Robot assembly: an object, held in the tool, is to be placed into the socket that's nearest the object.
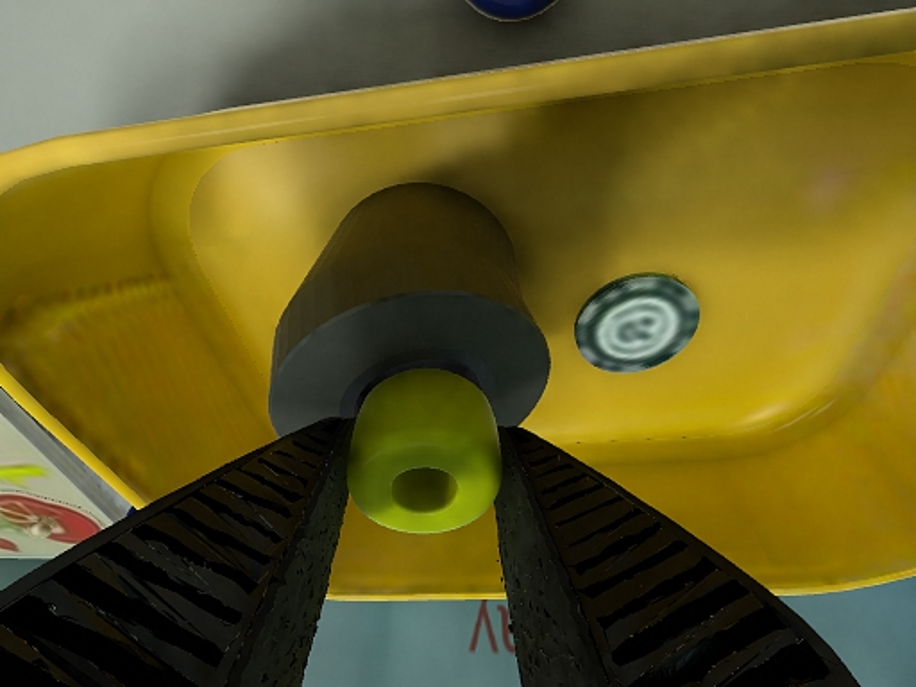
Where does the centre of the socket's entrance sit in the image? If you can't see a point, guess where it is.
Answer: [420, 404]
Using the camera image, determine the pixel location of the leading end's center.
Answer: [427, 415]
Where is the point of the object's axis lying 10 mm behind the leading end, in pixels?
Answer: [425, 451]
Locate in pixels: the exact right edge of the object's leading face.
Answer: [489, 407]
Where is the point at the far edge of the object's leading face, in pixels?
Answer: [434, 459]
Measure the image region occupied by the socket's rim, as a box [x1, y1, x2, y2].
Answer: [354, 359, 482, 442]
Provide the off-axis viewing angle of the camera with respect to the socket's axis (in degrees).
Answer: 53
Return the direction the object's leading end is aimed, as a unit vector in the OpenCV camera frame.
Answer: [-0.04, -0.54, 0.84]
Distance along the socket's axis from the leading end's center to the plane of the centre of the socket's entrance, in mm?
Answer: 8 mm
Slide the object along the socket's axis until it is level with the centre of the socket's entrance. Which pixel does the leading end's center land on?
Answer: [419, 386]
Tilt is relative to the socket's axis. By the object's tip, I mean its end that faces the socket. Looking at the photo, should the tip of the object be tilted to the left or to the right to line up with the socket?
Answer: To the left.
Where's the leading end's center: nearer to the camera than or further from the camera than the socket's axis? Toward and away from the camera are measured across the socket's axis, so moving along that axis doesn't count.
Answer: Nearer
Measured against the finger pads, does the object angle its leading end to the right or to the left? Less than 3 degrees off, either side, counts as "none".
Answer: none
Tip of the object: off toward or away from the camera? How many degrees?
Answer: Away, 13°
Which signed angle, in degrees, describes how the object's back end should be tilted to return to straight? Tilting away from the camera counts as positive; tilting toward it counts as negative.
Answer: +13°
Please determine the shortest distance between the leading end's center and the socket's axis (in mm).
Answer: 7
